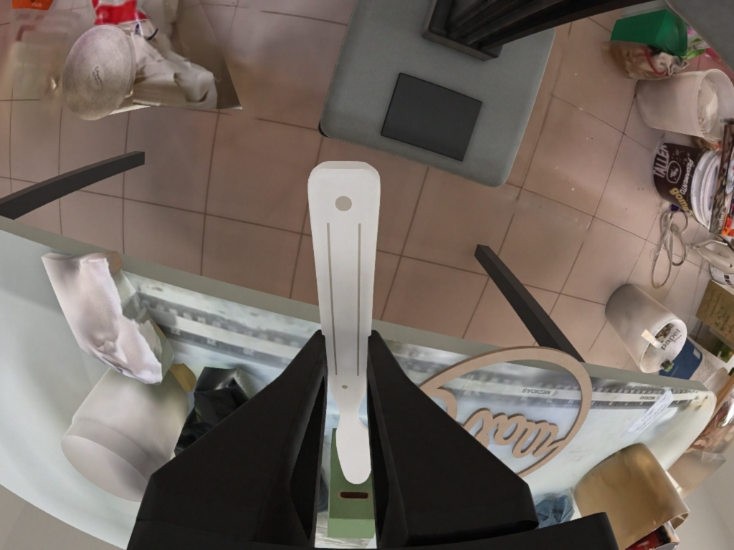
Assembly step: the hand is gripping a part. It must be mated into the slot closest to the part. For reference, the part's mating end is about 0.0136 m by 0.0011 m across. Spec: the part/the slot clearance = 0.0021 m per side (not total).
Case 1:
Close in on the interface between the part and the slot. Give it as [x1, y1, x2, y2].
[290, 430, 390, 530]
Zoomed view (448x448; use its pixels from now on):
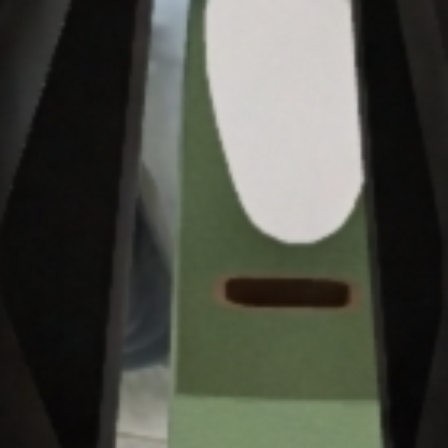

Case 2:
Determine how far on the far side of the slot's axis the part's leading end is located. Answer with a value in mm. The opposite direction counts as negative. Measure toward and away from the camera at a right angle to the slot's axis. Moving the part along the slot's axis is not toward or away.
0.0

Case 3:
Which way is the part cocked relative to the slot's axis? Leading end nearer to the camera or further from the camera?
Further

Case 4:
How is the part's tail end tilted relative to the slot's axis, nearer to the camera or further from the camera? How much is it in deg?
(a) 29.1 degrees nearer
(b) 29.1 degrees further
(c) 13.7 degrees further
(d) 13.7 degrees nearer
d
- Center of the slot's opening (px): [287, 292]
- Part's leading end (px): [297, 239]
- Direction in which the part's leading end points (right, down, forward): [-0.02, 0.78, 0.62]
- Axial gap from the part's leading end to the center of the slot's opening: 15.8 mm
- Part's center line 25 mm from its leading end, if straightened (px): [317, 139]
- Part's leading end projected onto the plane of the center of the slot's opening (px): [287, 293]
